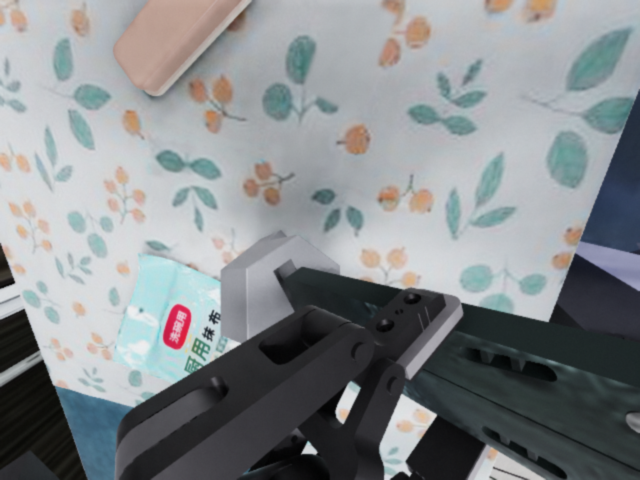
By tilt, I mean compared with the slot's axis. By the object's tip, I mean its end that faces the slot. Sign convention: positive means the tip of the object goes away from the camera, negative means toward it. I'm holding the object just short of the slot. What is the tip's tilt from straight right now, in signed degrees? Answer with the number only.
2.4
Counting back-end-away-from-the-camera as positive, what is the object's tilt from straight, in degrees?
-2.4 degrees
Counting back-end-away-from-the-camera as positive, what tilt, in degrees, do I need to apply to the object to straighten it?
2.4 degrees
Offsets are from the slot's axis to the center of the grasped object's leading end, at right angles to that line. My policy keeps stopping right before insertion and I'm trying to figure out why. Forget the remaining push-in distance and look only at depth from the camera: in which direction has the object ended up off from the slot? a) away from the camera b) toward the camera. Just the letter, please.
a
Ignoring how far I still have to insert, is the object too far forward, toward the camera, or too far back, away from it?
It's too far back.
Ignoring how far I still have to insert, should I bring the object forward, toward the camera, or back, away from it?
I should bring it forward.
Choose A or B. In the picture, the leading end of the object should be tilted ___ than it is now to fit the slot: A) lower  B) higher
A
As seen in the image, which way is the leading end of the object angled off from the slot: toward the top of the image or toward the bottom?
top
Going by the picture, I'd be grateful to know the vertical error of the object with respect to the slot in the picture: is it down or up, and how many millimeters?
Down, 2.8 mm
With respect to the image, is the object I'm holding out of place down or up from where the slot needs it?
down
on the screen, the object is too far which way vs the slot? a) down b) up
a
